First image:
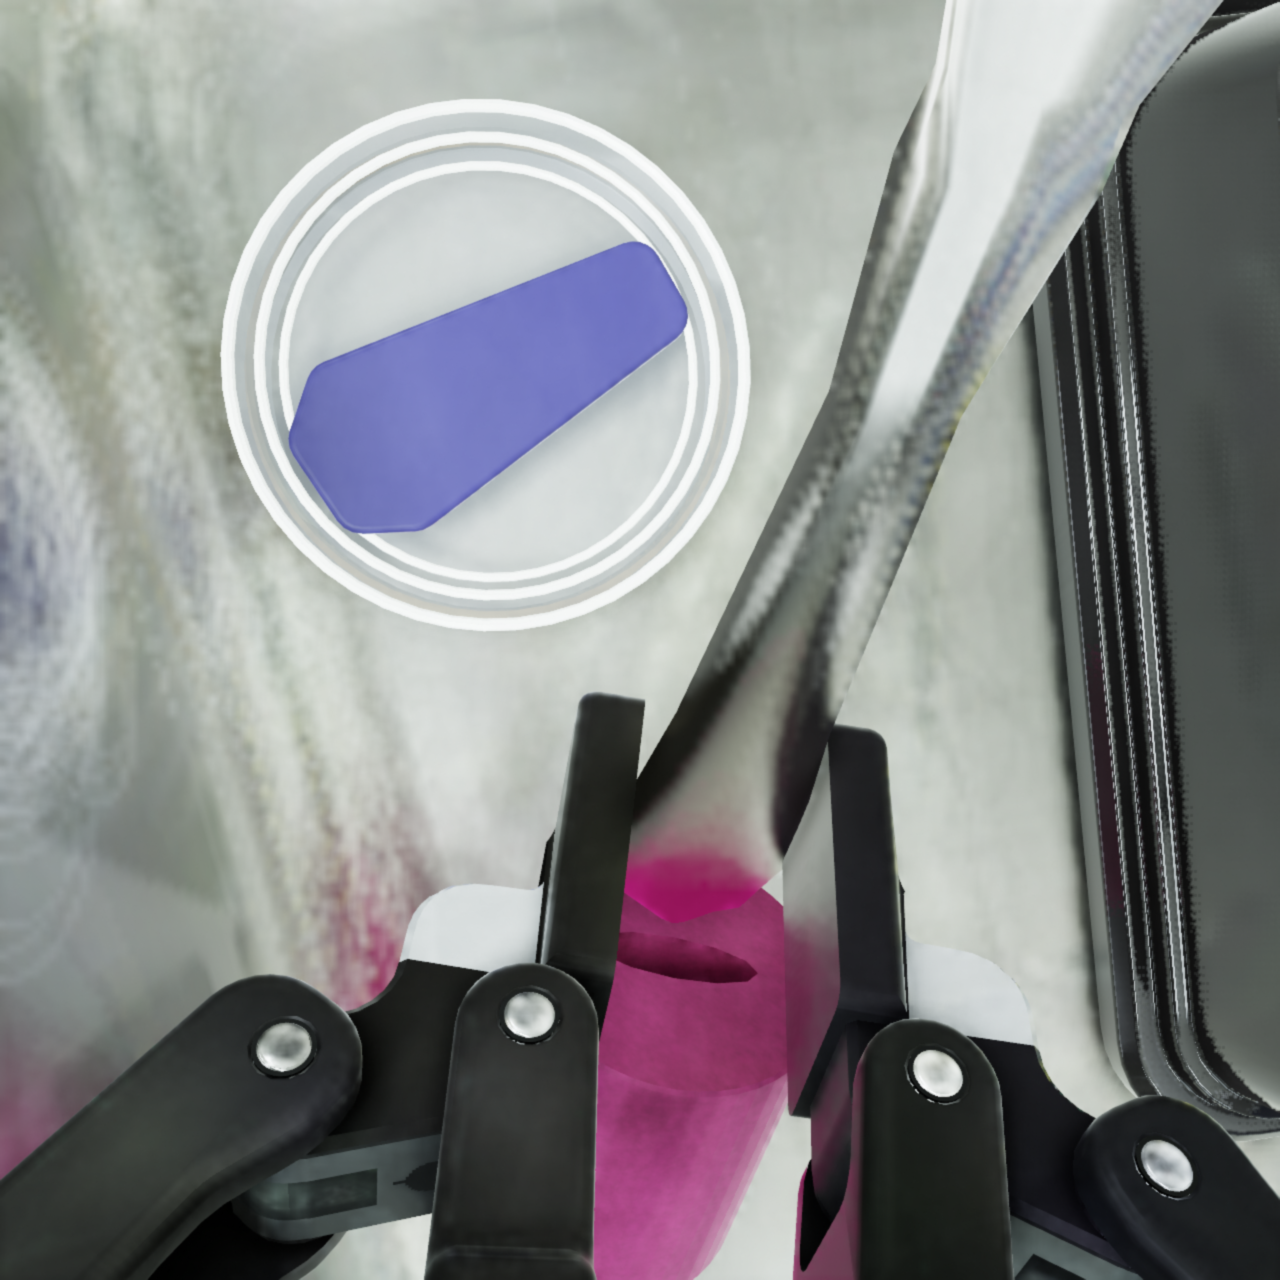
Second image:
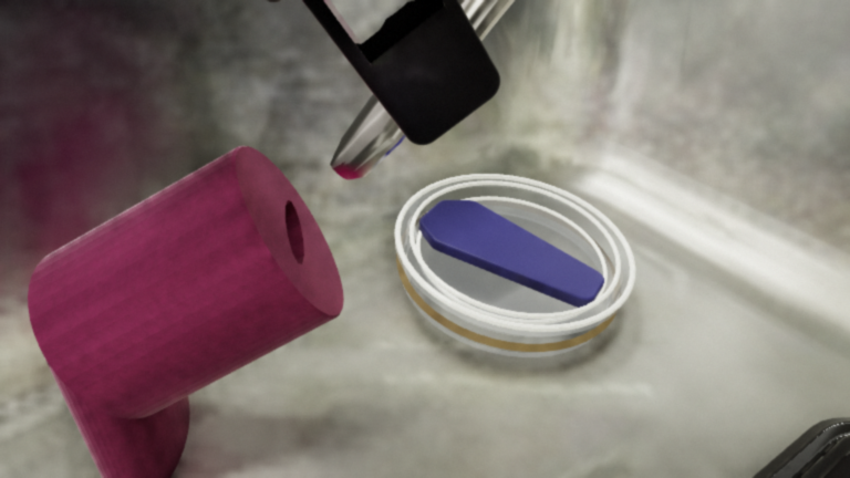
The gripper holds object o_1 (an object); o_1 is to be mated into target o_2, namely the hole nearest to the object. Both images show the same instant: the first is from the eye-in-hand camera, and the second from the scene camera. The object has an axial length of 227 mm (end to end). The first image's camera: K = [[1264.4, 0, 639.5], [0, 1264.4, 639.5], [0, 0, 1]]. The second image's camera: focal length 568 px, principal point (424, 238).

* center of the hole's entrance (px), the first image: (674, 957)
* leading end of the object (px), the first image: (674, 901)
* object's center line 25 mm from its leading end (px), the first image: (712, 816)
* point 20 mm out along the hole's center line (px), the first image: (708, 857)
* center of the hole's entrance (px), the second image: (294, 230)
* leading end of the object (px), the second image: (340, 171)
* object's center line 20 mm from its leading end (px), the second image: (396, 105)
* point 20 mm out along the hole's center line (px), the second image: (368, 189)
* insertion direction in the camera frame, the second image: [-0.88, 0.47, 0.09]
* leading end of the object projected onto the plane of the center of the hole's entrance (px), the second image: (279, 204)
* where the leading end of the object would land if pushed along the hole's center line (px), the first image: (647, 983)
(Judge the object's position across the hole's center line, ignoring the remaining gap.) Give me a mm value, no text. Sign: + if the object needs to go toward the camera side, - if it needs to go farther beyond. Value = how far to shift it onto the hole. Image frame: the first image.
-6
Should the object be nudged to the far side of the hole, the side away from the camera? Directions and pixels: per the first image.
Yes
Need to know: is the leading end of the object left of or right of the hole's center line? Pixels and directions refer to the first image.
left
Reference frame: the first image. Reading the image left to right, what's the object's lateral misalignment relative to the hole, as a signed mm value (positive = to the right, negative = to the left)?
-2 mm
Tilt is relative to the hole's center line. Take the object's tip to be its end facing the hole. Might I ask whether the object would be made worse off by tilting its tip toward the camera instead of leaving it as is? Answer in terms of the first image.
No
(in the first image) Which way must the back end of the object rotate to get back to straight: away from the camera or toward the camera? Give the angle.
Away from the camera, 21.1°
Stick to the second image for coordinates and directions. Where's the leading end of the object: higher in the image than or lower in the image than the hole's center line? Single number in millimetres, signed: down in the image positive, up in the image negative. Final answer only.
-7
